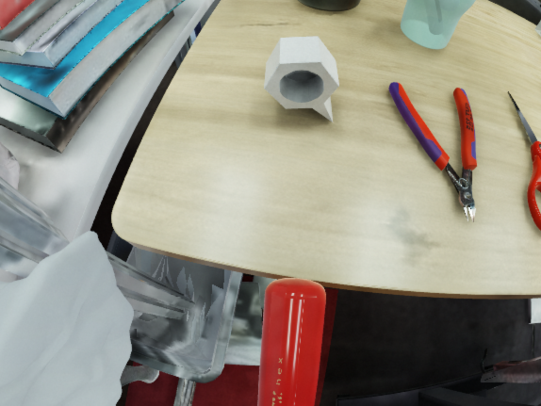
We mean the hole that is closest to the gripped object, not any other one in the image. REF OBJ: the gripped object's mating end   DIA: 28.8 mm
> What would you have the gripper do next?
Swing the gripped object's rear end 3° right and 15° to the near side, pivoting on its leading end. Move the gripped object 3.1 mm right. Then push it straight in.
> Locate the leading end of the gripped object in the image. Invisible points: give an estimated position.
[296, 278]
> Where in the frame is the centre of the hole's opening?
[301, 87]
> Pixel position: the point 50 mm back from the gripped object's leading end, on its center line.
[288, 376]
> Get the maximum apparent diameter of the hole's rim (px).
45 px
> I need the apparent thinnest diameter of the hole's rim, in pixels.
32 px
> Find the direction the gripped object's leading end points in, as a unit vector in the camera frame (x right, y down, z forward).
[0.07, -0.97, 0.22]
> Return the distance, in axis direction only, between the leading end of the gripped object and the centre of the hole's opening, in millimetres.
120.0 mm
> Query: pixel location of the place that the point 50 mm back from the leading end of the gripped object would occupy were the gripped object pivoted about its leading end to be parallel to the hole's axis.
[294, 384]
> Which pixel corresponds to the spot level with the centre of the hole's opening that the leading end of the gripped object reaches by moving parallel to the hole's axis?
[296, 86]
